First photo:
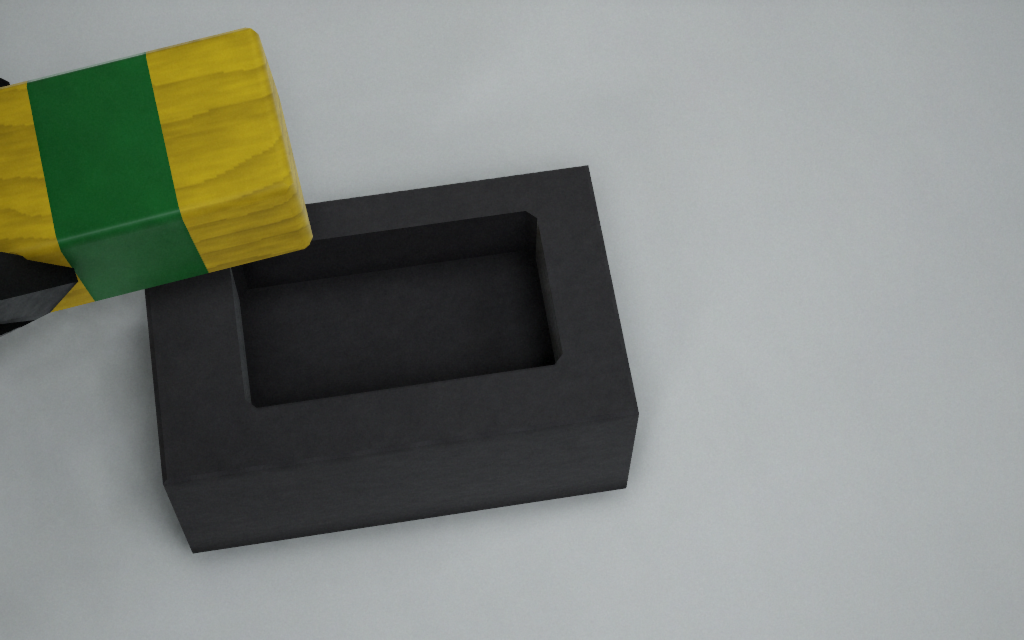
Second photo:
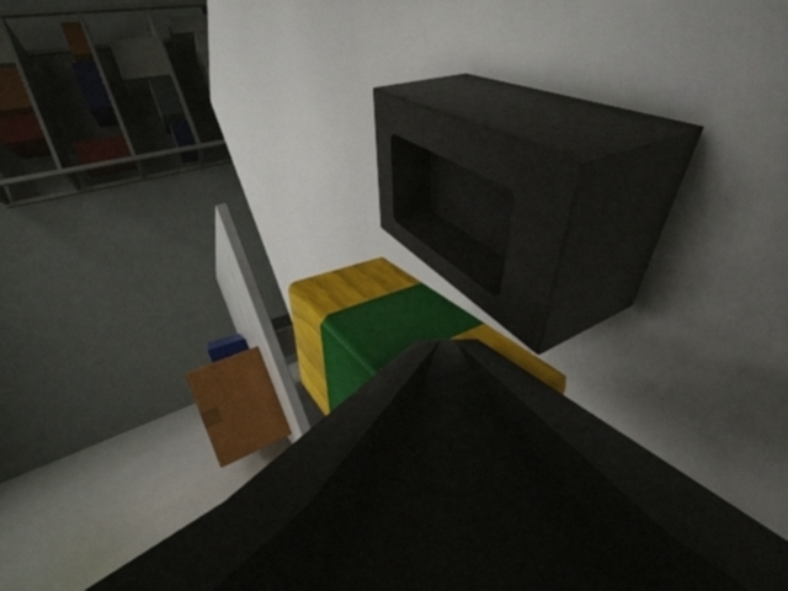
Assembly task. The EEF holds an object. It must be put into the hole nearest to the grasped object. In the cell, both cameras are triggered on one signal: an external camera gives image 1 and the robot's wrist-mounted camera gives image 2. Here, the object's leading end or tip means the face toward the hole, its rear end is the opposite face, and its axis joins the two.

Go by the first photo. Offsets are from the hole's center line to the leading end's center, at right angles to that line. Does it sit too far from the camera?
Yes.
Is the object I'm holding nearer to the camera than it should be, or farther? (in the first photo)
It's farther than it should be.
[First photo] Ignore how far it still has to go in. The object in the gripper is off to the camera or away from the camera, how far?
Away from the camera, 13.3 mm.
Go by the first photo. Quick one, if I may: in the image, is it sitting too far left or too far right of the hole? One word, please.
left
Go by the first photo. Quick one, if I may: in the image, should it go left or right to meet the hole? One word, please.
right
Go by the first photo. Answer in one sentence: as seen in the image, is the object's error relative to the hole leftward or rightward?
Its error is leftward.
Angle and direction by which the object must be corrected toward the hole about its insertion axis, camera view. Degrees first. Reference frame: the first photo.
5° clockwise
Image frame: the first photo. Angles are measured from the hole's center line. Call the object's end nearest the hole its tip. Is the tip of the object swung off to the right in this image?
Yes.
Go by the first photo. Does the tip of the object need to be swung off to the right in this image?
No.
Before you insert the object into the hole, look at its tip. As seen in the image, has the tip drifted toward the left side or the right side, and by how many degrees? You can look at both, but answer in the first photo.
The right side, 4 degrees
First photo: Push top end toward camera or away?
away
